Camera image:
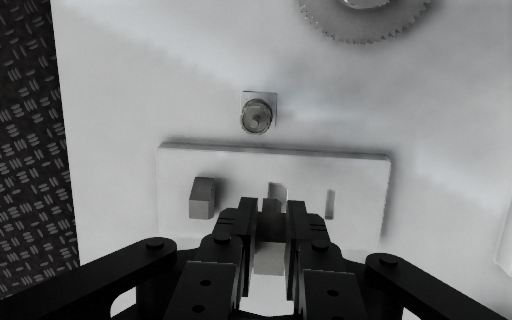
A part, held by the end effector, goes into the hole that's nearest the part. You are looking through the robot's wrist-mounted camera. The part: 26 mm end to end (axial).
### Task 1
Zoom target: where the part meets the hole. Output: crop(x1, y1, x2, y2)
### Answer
crop(190, 120, 360, 290)
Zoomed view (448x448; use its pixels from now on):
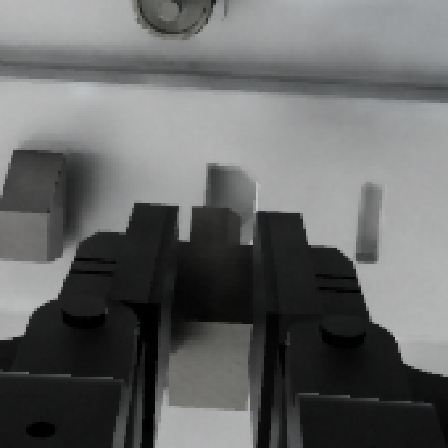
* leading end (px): (215, 242)
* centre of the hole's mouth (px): (230, 210)
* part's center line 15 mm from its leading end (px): (211, 311)
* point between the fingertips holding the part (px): (213, 286)
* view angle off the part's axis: 46°
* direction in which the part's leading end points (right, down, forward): [0.07, -0.63, 0.78]
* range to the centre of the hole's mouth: 20.4 cm
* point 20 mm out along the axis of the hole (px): (228, 256)
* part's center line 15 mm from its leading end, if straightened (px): (212, 284)
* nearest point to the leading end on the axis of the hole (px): (228, 271)
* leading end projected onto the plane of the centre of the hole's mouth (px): (219, 184)
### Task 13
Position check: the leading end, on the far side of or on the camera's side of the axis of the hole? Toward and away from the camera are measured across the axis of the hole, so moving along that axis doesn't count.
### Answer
camera's side
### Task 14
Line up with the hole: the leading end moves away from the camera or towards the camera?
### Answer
away
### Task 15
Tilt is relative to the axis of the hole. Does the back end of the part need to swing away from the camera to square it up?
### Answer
No
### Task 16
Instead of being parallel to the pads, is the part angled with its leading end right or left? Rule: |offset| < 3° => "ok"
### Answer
ok
